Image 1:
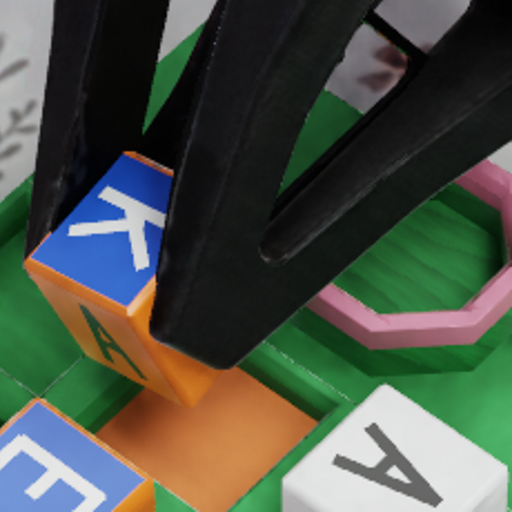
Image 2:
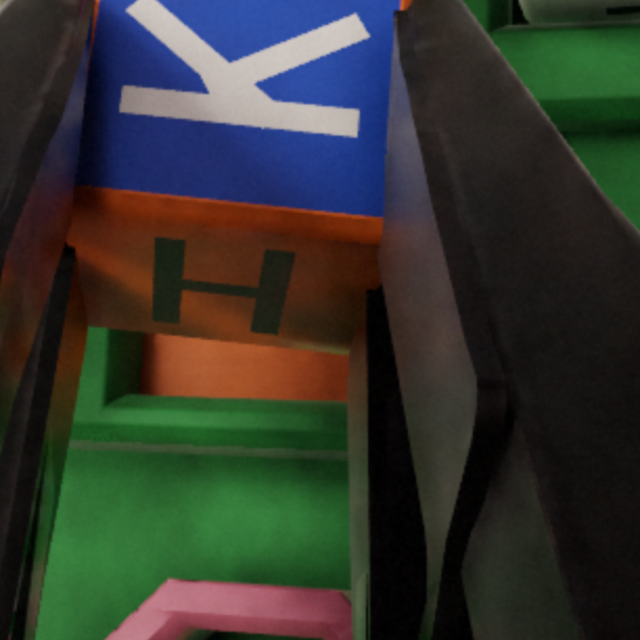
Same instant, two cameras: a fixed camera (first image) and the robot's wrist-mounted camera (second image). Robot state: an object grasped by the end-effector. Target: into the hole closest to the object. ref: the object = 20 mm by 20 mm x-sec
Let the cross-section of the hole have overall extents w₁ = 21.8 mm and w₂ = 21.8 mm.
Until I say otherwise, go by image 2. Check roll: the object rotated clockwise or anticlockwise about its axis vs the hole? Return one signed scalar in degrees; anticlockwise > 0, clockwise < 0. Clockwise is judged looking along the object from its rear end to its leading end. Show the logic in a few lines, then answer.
Across its leading end, its midline runs from [80, 191] to [373, 222]
Matched to the hole, that would run from [80, 193] to [373, 220]
So it's rolled about 1° clockwise
Answer: -1

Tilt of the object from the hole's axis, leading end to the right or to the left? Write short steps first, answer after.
Leading end at [226, 206]
20 mm back along its center line: [243, 63]
If it were straight, that would be at [131, 131]
The difference has a component of 106.6 px to the right
At about 16.74 px/mm, that's 106.6 / 16.74 = 6.4 mm
Its rear end leans asin(6.4 / 20) = 19° that way, so its leading end points to the left
Answer: left

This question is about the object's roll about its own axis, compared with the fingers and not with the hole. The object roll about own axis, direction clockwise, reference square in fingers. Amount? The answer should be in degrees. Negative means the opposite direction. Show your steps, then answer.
Across its leading end, its midline runs from [80, 191] to [373, 222]
Square in the fingers, that would run from [80, 193] to [373, 220]
So it's rolled about 1° clockwise
Answer: +1

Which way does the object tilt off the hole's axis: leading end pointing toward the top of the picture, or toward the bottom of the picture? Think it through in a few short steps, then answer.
Leading end at [226, 206]
20 mm back along its center line: [243, 63]
If it were straight, that would be at [131, 131]
The difference has a component of 64.5 px toward the top of the picture
At about 16.61 px/mm, that's 64.5 / 16.61 = 3.9 mm
Its rear end leans asin(3.9 / 20) = 11° that way, so its leading end points toward the bottom of the picture
Answer: down
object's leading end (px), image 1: [189, 326]
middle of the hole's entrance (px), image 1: [205, 412]
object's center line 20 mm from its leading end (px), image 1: [123, 228]
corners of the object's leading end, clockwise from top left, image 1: [184, 239], [295, 294], [193, 415], [84, 357]
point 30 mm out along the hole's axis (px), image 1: [200, 267]
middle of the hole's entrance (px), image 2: [259, 255]
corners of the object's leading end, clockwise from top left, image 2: [99, 65], [379, 94], [365, 362], [60, 328]
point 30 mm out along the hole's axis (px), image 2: [134, 162]
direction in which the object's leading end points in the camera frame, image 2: [0.00, 0.48, 0.88]
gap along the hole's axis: 16.6 mm
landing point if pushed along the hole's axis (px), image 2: [284, 253]
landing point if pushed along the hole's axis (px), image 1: [192, 405]
